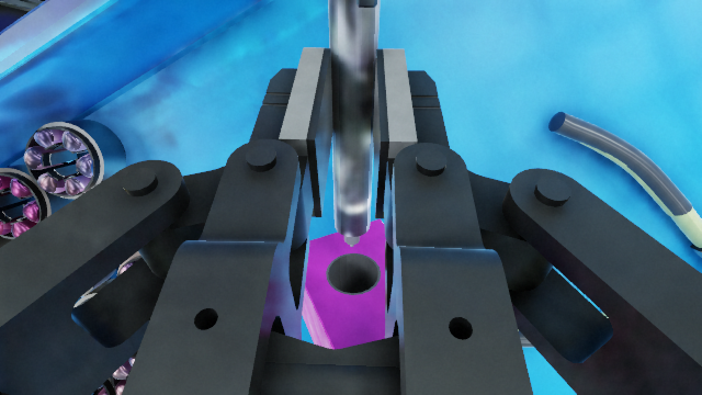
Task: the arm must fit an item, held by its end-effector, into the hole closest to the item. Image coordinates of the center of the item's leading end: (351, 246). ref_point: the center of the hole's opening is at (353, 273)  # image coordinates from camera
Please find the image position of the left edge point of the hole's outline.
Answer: (328, 273)
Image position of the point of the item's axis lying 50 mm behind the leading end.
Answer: (353, 115)
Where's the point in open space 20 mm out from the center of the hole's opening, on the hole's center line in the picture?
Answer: (352, 229)
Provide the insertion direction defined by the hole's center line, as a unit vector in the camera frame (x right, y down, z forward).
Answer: [0.01, 0.79, 0.61]
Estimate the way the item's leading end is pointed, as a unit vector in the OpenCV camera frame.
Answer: [0.00, 0.78, 0.63]
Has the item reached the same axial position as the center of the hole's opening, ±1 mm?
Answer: no
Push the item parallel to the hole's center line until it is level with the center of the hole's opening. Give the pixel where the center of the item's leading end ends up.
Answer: (352, 256)
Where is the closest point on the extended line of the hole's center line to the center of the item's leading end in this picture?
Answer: (353, 262)
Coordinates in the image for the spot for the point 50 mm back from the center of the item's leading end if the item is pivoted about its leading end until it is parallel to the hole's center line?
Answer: (350, 113)
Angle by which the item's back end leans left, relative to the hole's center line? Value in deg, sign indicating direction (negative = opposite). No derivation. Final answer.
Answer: -1
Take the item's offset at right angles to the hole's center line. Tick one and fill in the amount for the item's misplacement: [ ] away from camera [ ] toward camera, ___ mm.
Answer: Away from camera, 7.8 mm
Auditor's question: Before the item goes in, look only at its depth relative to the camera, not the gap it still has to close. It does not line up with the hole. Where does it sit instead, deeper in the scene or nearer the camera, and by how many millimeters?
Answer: Deeper in the scene, 7.8 mm
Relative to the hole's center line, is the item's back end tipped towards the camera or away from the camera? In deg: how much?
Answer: towards, 1°
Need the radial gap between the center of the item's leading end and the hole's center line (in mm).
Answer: 7.8 mm
